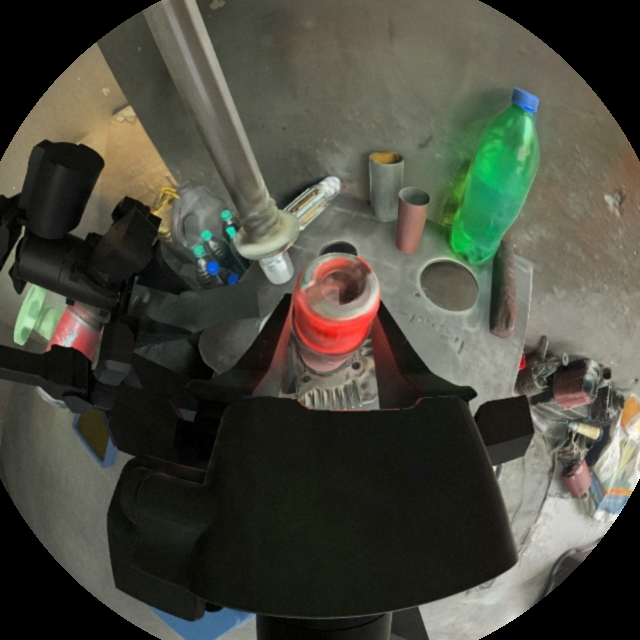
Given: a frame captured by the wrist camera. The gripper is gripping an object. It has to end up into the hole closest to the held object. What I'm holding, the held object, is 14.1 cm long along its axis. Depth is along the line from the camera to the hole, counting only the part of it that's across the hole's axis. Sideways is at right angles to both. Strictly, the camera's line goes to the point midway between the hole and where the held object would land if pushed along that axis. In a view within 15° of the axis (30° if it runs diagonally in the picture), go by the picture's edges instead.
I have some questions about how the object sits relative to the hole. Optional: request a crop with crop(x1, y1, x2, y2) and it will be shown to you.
crop(190, 200, 400, 410)
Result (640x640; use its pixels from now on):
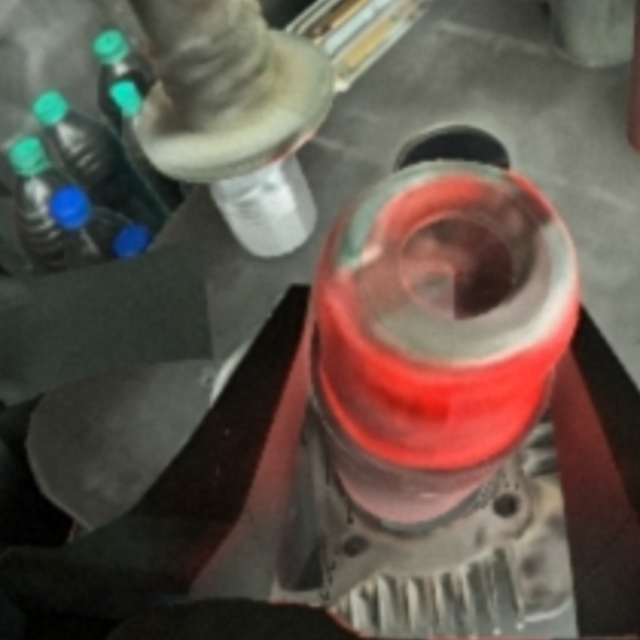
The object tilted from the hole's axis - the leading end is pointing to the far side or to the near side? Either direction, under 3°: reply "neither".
far side
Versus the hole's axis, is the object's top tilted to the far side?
no
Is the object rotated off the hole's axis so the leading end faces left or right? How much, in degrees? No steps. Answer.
7° left
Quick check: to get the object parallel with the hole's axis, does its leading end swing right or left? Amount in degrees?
7° right
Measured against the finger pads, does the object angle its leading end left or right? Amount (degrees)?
0°
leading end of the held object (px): x=408, y=449
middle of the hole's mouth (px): x=414, y=460
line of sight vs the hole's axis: 20°
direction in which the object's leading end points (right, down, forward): [-0.03, 0.29, 0.96]
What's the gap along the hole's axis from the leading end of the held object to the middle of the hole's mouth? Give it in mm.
Hard to tell at this size: roughly 0 to 21 mm. A closer look would settle it.
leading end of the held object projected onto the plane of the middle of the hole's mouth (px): x=413, y=461
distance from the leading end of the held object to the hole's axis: 0.5 mm
